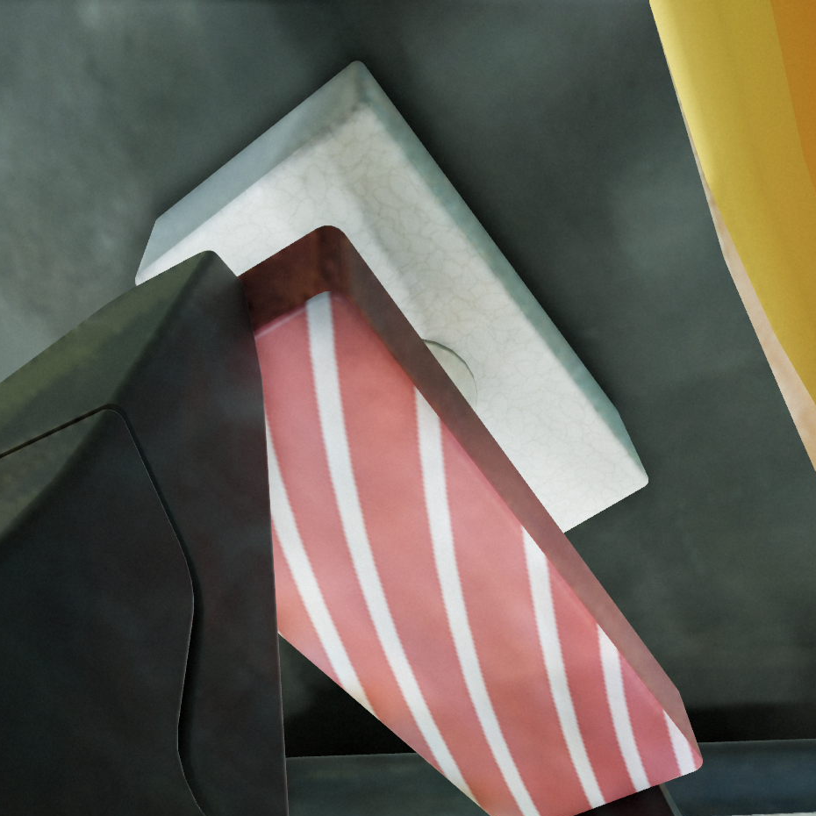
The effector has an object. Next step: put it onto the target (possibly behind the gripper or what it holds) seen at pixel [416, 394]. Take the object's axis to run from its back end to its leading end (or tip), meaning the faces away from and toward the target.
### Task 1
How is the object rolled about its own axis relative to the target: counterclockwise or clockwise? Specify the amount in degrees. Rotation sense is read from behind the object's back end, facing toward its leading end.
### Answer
clockwise, 5°

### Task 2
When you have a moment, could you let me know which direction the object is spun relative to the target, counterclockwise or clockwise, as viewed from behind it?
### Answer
Clockwise

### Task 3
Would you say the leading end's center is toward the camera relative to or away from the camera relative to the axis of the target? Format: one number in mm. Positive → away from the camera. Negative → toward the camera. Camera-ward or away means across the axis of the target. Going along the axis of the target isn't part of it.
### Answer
-3.8

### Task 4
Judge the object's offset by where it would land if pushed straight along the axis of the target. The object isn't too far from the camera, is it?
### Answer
No, it isn't.

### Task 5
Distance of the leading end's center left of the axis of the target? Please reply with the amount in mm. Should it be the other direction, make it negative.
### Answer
0.3

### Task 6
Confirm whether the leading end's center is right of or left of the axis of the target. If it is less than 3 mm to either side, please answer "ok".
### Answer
ok

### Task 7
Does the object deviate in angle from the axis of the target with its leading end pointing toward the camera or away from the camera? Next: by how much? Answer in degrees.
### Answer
toward, 5°

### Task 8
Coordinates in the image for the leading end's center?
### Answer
(439, 561)

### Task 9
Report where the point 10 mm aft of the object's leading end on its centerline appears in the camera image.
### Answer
(450, 639)

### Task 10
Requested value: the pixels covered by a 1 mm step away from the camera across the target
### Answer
6.2

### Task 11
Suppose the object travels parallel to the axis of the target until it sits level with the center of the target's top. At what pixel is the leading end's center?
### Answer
(411, 370)

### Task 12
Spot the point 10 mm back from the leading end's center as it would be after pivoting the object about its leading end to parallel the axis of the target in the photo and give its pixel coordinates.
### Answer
(450, 633)

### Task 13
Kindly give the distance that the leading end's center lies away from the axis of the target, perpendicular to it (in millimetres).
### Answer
3.8 mm
